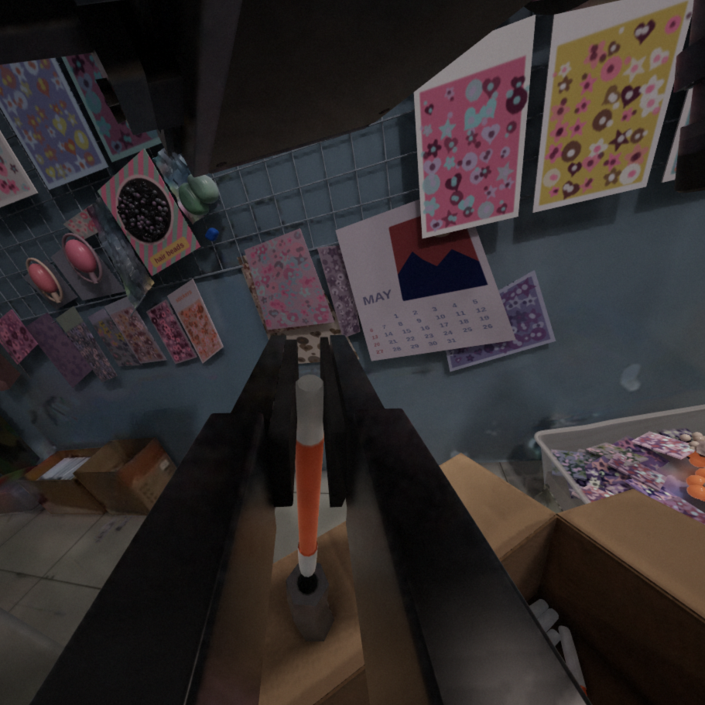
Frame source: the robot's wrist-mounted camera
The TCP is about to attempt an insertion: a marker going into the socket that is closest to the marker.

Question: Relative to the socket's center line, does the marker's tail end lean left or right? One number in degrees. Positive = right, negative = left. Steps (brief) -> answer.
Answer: Leading end at [307, 568]
50 mm back along its center line: [308, 537]
If it were straight, that would be at [309, 520]
The difference has a component of 0.6 px left
At about 2.16 px/mm, that's 0.6 / 2.16 = 0.3 mm
Its tail end leans asin(0.3 / 50) = 0° that way
Answer: 0
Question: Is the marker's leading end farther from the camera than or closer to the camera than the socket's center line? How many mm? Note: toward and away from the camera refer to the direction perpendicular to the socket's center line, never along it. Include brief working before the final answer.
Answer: Leading end at [307, 568], socket at [307, 582]
Gap along the axis ≈ 24.4 mm
Pushed straight in, it lands at [306, 586]
Its miss has a component of 4.7 px closer to the camera
Scale that way ≈ 1.84 px/mm
Offset = 4.7 / 1.84 = 2.6 mm
Answer: 2.6 mm closer
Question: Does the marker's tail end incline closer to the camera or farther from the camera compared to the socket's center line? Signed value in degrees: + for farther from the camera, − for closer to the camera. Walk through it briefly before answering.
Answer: If it were straight, the marker would be seen about 22° from end-on
It's seen about 14° from end-on
Its tail end leans 22 - 14 = 8° closer to the camera, so its leading end points farther from the camera
Answer: -8
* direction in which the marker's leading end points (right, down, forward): [-0.06, 0.73, 0.68]
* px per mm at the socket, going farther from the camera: 1.8
